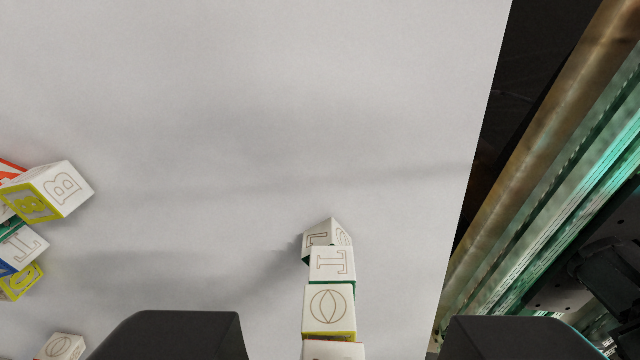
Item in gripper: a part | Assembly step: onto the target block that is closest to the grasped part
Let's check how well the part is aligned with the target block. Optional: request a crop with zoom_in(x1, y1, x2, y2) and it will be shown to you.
zoom_in(290, 260, 390, 360)
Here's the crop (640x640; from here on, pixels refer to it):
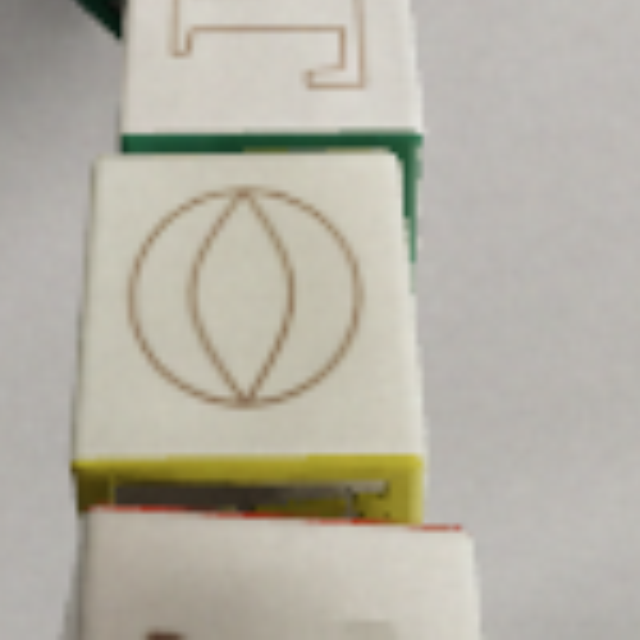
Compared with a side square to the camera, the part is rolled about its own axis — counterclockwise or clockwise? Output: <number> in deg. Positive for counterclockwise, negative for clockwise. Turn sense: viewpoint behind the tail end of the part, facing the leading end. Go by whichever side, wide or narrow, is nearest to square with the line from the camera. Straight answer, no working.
-8
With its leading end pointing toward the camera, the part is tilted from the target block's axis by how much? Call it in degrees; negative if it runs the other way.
9
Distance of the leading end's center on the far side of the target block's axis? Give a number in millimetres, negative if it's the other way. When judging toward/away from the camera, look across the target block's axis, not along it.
-7.4
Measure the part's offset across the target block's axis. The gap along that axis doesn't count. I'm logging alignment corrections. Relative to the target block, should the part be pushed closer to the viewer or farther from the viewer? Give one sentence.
It should be pushed farther from the viewer.
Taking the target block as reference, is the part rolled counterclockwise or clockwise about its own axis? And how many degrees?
Clockwise, 9°
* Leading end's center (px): (254, 572)
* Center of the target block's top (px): (252, 554)
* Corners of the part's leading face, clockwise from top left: (83, 497), (475, 520), (401, 637), (61, 618)
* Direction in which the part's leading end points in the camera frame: [0.02, -0.67, 0.74]
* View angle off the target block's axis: 64°
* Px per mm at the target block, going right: 11.5
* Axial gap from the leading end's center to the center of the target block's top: 5.0 mm
